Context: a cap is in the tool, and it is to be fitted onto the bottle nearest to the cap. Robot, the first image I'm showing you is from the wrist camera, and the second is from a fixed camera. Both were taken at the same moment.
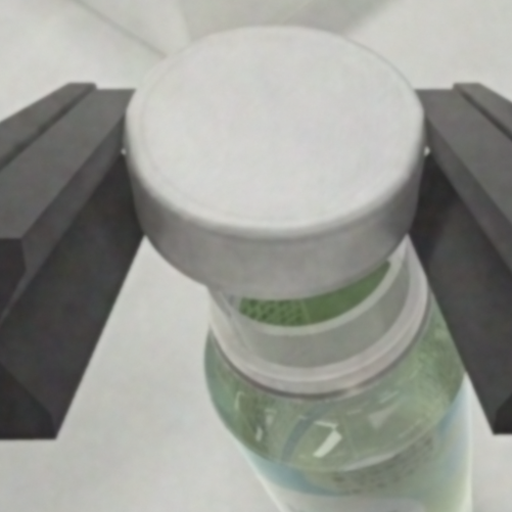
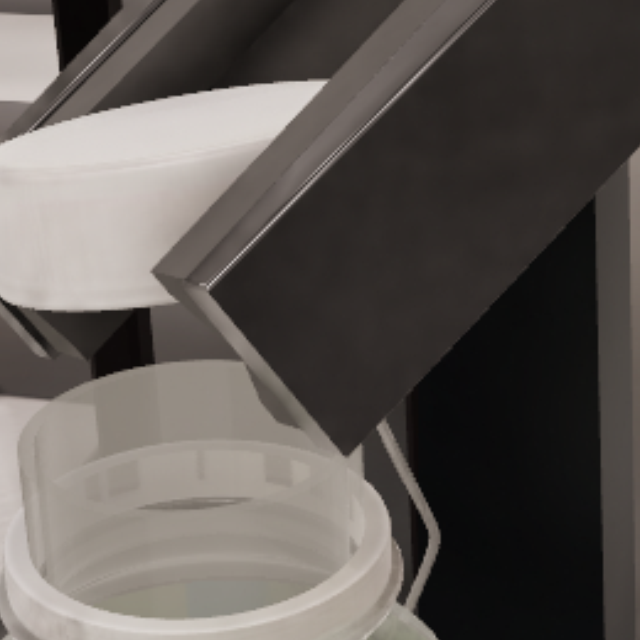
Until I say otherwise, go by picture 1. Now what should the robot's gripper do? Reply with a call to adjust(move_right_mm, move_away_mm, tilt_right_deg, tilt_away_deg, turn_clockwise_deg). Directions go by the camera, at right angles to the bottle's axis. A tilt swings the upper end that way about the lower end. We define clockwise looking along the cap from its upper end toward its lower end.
adjust(0.8, 2.9, -12, 2, 0)
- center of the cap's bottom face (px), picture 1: (276, 183)
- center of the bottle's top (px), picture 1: (301, 245)
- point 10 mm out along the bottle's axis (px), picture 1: (289, 207)
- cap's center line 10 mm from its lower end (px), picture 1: (275, 132)
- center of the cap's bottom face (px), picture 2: (203, 250)
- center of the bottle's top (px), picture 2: (189, 433)
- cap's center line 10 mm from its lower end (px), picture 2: (184, 150)
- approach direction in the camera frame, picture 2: [0.04, 0.90, 0.43]
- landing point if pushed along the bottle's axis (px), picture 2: (215, 425)
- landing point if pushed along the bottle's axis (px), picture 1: (301, 259)
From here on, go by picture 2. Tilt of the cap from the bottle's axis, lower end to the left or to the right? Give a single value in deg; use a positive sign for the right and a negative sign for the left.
6
